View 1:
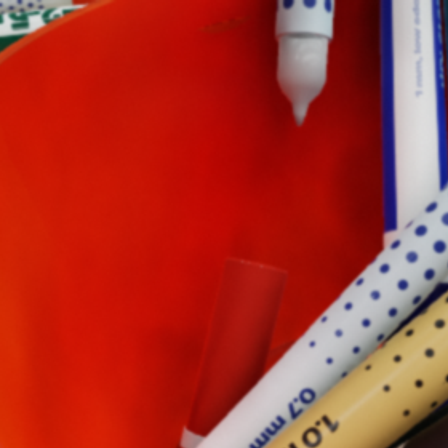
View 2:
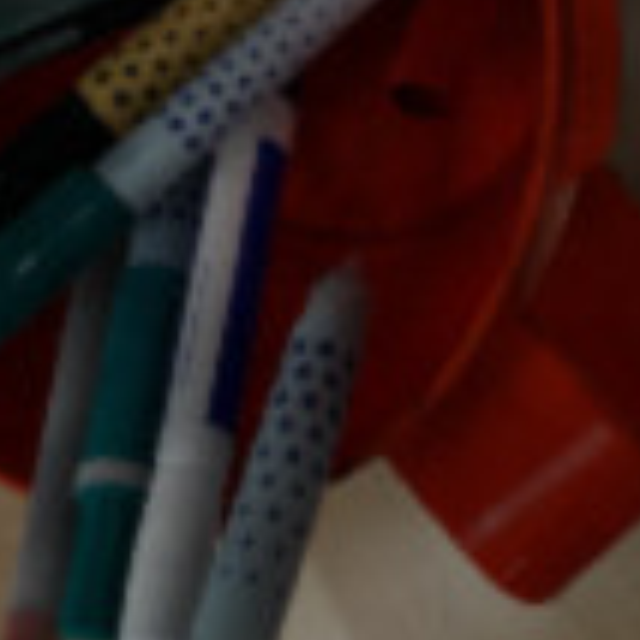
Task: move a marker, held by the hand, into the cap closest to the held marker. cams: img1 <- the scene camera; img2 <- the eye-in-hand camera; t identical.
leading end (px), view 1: (299, 125)
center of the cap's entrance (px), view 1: (256, 264)
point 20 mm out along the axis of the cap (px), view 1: (282, 154)
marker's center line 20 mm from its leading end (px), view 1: (305, 10)
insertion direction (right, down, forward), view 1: [-0.23, 0.97, -0.03]
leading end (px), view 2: (357, 253)
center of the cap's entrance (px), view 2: (419, 102)
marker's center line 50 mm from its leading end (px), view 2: (253, 577)
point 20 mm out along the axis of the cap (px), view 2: (375, 210)
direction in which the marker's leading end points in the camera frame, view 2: [0.27, -0.64, 0.72]
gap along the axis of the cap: 26 mm
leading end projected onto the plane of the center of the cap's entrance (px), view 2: (415, 110)
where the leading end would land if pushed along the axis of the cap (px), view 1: (265, 267)

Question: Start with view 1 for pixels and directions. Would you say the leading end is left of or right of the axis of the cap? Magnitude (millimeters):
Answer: right, 2 mm

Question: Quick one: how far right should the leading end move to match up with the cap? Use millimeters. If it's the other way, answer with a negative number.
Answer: -2

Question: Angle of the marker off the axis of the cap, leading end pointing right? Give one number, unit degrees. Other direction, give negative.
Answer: 10.4

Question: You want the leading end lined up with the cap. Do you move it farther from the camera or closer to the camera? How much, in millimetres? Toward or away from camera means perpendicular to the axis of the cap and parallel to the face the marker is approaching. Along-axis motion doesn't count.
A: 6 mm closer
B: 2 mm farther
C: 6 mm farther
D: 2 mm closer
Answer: D

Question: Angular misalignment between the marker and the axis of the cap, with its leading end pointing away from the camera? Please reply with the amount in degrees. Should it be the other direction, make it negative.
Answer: 6.3

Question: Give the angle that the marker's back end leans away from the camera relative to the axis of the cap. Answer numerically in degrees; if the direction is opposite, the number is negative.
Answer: -6.3
